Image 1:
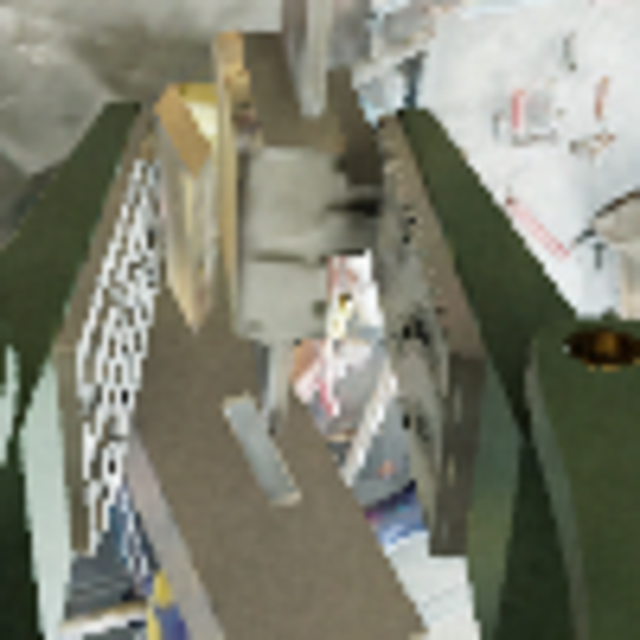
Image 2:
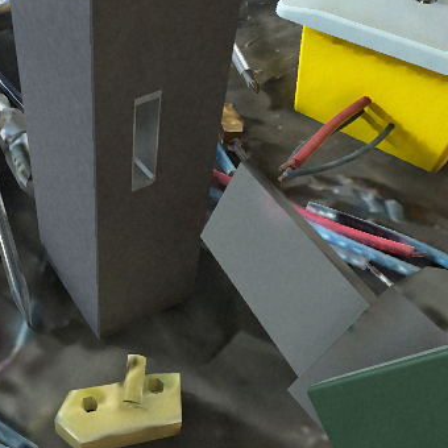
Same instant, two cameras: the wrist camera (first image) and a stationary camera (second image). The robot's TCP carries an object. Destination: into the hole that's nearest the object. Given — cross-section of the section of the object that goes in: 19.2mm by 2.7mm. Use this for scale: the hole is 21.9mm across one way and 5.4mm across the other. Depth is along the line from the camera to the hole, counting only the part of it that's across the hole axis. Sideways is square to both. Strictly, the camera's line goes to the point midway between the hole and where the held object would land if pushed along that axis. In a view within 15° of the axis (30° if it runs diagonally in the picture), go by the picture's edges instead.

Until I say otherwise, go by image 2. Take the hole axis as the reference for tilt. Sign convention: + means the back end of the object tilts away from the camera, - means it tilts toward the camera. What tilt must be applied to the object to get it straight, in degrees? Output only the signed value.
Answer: -3
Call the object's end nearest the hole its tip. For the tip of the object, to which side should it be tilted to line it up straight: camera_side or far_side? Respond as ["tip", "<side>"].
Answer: ["tip", "far_side"]
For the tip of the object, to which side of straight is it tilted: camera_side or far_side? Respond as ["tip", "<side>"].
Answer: ["tip", "camera_side"]
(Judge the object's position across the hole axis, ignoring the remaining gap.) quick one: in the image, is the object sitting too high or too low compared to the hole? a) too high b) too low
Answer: a
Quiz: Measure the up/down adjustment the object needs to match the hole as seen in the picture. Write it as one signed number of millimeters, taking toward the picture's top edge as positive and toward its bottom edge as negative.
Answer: -2.9 mm
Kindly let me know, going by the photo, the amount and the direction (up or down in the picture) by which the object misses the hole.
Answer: Up, 2.9 mm
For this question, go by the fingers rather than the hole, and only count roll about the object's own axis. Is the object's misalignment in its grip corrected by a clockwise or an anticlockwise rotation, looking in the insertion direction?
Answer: Clockwise
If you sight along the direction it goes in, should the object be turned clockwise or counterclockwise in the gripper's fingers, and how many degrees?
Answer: Clockwise, 9 degrees
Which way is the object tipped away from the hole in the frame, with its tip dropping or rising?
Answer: rising
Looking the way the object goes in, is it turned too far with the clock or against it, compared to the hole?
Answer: With it
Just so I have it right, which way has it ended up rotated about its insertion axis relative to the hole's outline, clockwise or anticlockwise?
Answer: Clockwise
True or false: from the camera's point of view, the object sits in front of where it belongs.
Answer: True
